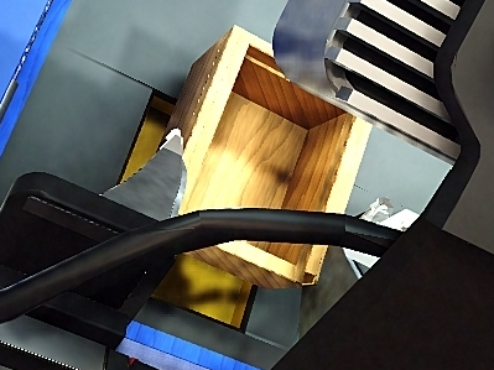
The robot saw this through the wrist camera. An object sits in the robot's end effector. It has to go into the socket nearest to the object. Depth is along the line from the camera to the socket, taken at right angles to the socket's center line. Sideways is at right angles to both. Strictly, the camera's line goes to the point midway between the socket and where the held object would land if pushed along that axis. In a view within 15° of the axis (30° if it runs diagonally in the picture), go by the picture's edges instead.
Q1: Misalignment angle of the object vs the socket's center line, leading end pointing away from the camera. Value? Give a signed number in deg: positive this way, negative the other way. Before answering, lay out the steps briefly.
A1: Leading end at (228, 175)
30 mm back along its center line: (270, 157)
If it were straight, that would be at (274, 148)
The difference has a component of 7.3 px nearer to the camera
At about 3.27 px/mm, that's 7.3 / 3.27 = 2.2 mm
Its tail end leans asin(2.2 / 30) = 4° that way, so its leading end points further from the camera
Final answer: 4
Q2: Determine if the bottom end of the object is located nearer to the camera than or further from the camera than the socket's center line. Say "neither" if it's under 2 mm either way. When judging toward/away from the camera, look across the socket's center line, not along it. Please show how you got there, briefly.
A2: Leading end at (228, 175), socket at (198, 209)
Gap along the axis ≈ 2.6 mm
Pushed straight in, it lands at (225, 177)
Its miss has a component of 38.7 px further from the camera
Scale that way ≈ 3.03 px/mm
Offset = 38.7 / 3.03 = 12.8 mm
Final answer: further
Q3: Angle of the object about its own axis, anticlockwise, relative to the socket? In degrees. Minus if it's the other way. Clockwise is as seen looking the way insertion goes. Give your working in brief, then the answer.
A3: Across its leading end, its midline runs from (159, 142) to (293, 206)
Matched to the socket, that would run from (159, 144) to (294, 205)
So it's rolled about 1° clockwise
Final answer: -1
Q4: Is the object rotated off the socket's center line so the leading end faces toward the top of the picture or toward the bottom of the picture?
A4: up
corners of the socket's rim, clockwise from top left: (154, 89), (294, 157), (244, 332), (84, 269)
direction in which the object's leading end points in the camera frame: [-0.36, 0.16, 0.92]
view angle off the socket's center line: 24°
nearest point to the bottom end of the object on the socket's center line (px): (201, 207)
